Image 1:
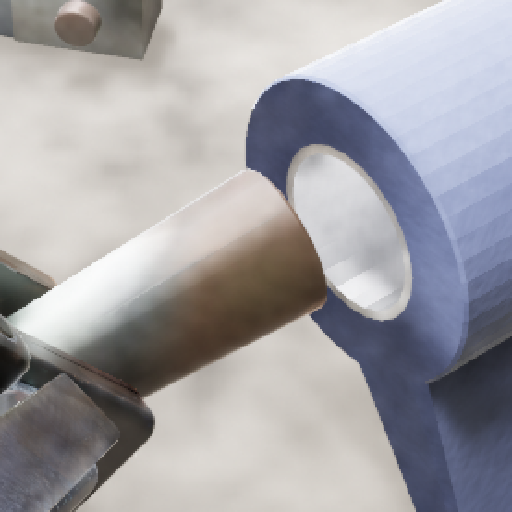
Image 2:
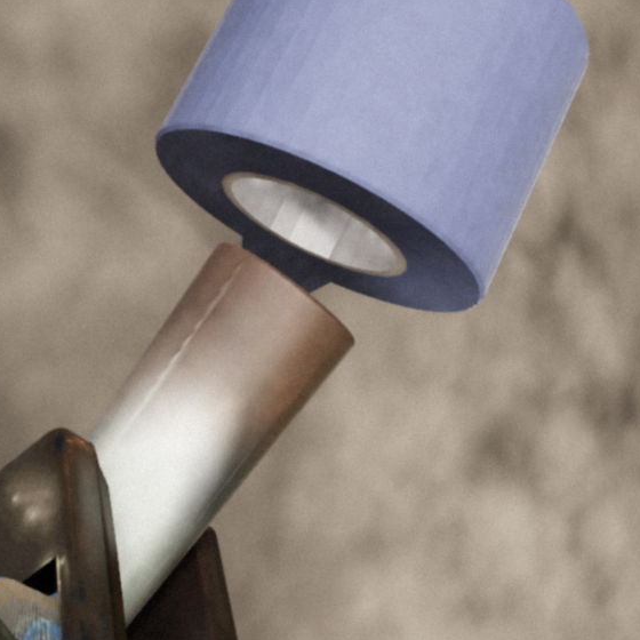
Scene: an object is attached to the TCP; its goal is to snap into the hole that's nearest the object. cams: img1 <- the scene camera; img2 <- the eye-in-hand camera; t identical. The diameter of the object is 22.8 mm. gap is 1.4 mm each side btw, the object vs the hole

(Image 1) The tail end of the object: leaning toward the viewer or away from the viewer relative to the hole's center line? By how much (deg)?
12 deg away
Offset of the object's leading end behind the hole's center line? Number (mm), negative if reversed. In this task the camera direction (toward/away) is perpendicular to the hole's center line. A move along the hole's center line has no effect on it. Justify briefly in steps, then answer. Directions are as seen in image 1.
Image 1: leading end at (284, 237), hole at (347, 232)
Image 2: leading end at (287, 291), hole at (312, 225)
Let g be the gap along the axis, d the offset away from image 1's camera, and s the offset downward in image 1
s ≈ -3.7 mm
In image 1 it looks 8.3 mm out along the axis: 0.86 g + 0.5 d = 8.3
In image 2 it looks 0.9 mm across the axis (right is positive): -0.95 d + 0.32 s = 0.9
Solving: g = 10.9 mm, d = -2.2 mm
Final answer: -2.2
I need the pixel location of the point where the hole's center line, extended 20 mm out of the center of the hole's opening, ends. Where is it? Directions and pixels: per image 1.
(241, 289)
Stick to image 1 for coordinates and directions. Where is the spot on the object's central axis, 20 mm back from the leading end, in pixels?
(168, 303)
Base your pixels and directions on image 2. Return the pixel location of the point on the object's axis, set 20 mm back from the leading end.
(197, 411)
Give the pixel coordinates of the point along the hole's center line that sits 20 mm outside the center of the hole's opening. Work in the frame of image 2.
(249, 352)
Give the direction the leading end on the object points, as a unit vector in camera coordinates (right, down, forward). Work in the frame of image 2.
[0.60, -0.78, 0.15]
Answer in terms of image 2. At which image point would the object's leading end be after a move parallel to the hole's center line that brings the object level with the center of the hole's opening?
(322, 221)
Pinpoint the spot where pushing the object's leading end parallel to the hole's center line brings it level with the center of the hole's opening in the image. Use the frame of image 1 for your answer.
(342, 207)
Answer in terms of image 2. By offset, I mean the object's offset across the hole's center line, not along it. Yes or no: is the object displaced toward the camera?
Yes
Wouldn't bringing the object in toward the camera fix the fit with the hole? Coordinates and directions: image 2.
No
